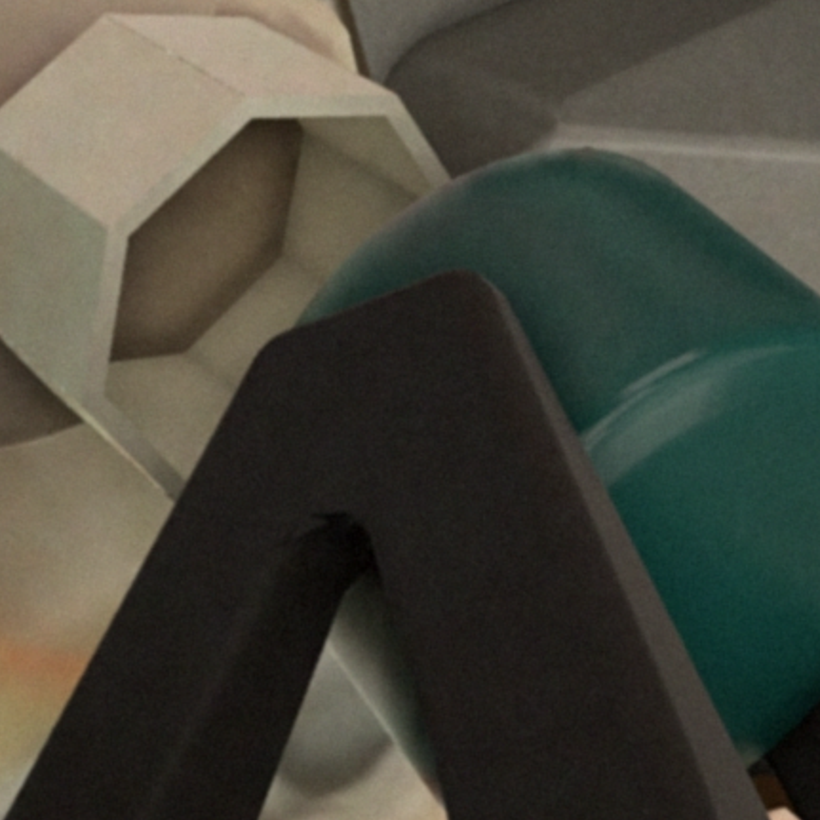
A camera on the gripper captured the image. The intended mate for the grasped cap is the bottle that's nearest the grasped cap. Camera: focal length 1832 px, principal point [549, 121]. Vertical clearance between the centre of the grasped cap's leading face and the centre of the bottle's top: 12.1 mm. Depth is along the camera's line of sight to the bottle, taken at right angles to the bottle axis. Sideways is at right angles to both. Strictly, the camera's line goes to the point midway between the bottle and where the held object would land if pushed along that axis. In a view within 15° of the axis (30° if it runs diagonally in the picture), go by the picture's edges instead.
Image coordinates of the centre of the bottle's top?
[287, 299]
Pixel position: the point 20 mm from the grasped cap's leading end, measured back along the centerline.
[682, 586]
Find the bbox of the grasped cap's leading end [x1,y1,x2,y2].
[244, 148, 719, 620]
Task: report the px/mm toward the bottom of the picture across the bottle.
15.5
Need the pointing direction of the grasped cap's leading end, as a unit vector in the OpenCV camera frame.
[-0.54, -0.44, 0.72]
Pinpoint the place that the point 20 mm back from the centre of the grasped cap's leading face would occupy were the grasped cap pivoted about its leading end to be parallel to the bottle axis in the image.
[720, 542]
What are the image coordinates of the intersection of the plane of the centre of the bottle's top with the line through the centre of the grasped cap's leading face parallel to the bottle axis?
[388, 321]
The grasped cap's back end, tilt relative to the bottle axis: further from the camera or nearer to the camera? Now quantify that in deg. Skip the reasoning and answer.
Nearer, 1°
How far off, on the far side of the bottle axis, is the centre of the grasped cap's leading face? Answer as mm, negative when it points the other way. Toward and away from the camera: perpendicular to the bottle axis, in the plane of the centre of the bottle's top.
8.9
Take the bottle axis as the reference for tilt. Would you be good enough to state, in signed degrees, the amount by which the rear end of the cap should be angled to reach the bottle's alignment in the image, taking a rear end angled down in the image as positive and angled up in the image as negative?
-9°
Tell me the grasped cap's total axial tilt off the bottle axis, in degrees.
9°
